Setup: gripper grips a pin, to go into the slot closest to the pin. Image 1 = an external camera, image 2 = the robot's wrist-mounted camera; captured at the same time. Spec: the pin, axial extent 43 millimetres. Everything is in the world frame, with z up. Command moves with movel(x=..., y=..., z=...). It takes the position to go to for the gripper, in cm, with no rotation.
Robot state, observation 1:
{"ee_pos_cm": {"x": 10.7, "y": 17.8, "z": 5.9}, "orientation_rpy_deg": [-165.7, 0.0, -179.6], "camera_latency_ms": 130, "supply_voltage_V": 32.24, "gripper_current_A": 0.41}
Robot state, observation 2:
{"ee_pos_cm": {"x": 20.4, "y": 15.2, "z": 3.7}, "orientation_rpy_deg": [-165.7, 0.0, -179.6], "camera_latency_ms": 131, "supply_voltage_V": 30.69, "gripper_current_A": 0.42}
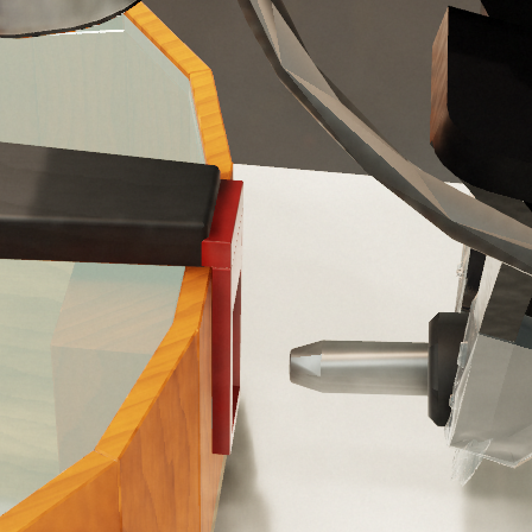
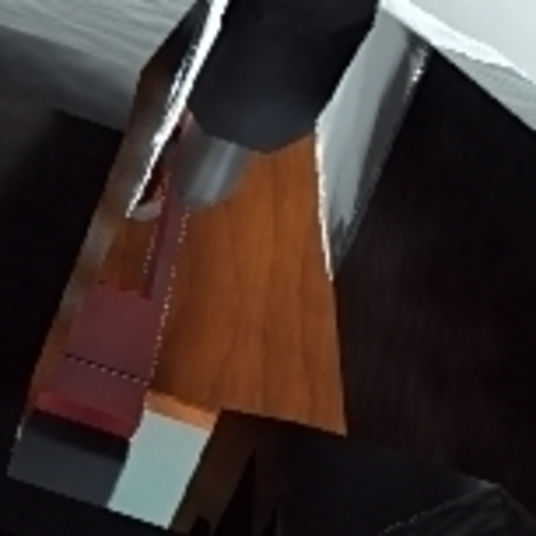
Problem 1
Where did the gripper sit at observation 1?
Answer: {"x": 10.7, "y": 17.8, "z": 5.9}

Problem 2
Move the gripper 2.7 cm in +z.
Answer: movel(x=20.4, y=15.2, z=6.4)
